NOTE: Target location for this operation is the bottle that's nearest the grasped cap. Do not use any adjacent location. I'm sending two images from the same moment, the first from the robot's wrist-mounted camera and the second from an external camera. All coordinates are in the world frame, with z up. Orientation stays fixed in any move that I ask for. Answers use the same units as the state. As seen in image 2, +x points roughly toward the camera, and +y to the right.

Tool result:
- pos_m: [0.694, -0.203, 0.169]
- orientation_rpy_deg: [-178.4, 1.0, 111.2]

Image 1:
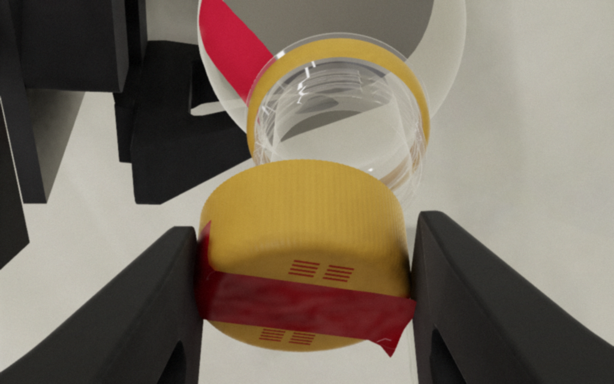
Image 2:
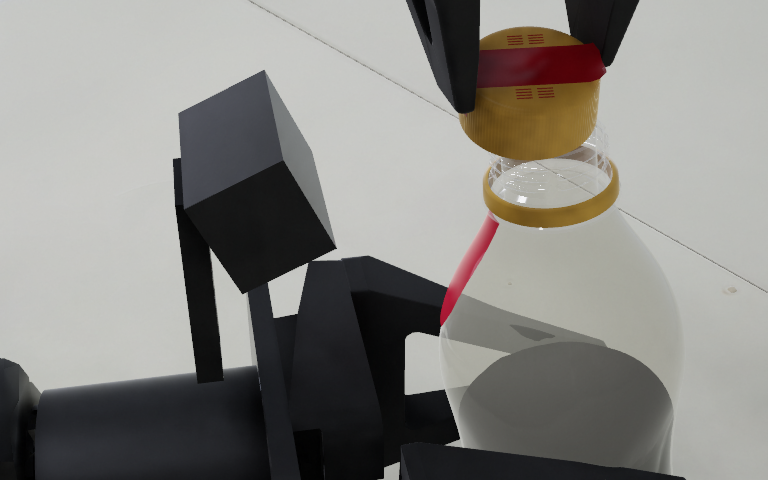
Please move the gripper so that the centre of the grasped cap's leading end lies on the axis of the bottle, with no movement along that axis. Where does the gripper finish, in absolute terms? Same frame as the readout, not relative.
[0.688, -0.199, 0.169]
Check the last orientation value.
[-178.4, 1.0, 111.2]
